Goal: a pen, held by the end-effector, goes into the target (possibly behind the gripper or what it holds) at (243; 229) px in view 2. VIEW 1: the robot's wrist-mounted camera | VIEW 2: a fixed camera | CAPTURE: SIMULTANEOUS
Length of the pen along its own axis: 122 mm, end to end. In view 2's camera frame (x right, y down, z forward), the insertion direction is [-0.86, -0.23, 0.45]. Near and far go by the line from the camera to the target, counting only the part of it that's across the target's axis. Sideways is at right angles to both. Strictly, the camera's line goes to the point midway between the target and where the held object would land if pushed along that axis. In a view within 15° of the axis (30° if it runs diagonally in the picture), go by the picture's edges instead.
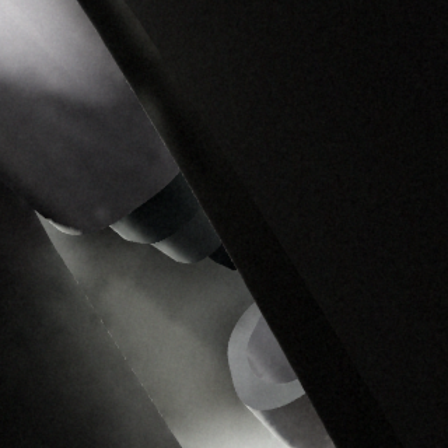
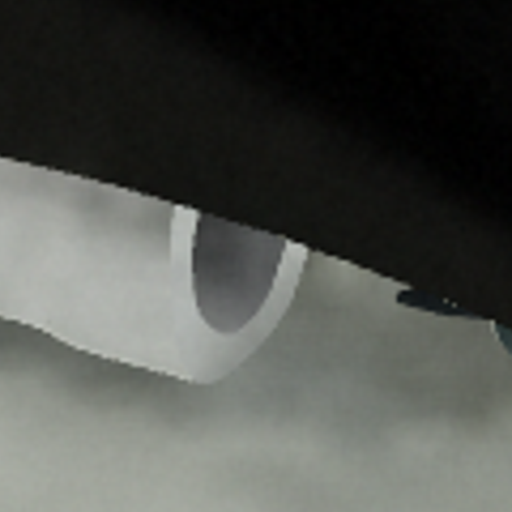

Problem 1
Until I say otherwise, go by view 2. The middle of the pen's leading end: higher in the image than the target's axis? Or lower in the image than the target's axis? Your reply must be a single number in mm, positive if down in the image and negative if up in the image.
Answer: 1.7

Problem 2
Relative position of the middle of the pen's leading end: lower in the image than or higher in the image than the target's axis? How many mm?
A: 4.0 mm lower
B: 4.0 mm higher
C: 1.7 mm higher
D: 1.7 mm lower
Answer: D

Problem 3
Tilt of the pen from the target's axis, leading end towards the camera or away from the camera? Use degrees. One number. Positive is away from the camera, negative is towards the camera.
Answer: 8

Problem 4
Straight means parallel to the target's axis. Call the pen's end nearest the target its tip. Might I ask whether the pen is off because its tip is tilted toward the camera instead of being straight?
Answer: No

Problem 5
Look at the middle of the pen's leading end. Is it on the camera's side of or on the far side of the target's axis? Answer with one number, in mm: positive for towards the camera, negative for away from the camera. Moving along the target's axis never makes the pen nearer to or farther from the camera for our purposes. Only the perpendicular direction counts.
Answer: -2.2

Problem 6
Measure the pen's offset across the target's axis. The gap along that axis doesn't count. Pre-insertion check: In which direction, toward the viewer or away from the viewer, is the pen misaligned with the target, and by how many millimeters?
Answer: Away from the viewer, 2.2 mm

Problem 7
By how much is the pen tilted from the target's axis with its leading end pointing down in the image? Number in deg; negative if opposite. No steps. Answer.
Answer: 12

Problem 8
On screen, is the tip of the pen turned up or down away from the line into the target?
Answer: down
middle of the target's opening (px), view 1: (292, 333)
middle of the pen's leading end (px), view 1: (235, 267)
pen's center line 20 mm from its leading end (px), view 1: (128, 159)
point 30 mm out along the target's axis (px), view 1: (121, 127)
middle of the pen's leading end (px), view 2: (398, 297)
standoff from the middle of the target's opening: 8.8 mm
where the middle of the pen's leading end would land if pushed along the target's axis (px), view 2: (253, 264)
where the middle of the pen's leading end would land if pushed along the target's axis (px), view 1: (279, 321)

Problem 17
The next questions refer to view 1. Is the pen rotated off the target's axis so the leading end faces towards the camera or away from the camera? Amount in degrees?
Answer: 15 deg away

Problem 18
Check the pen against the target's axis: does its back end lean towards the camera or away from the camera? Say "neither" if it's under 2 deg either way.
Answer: towards
